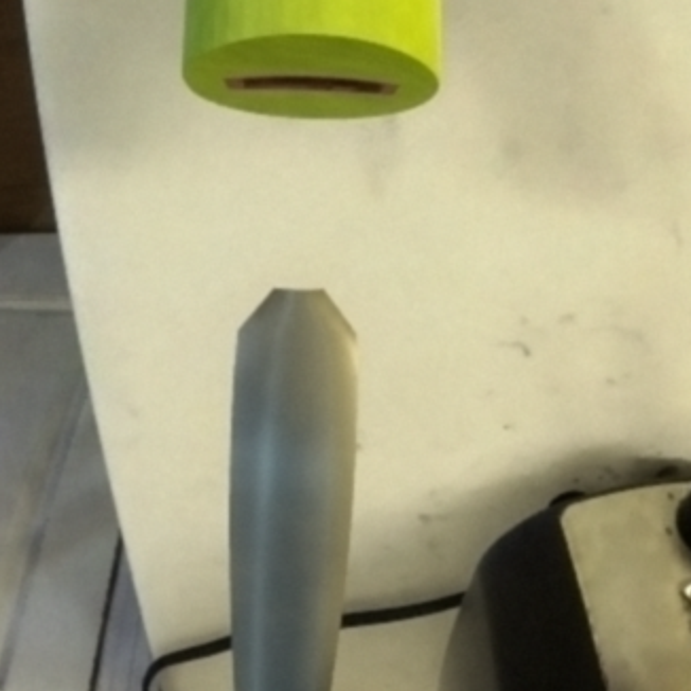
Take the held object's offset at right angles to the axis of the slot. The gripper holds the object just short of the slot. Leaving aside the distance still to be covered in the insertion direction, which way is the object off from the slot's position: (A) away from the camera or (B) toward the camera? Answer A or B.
A
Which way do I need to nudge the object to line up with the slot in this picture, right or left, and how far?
Right, 1 mm
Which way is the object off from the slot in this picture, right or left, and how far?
Left, 1 mm
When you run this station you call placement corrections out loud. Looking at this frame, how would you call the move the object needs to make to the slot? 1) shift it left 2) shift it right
2
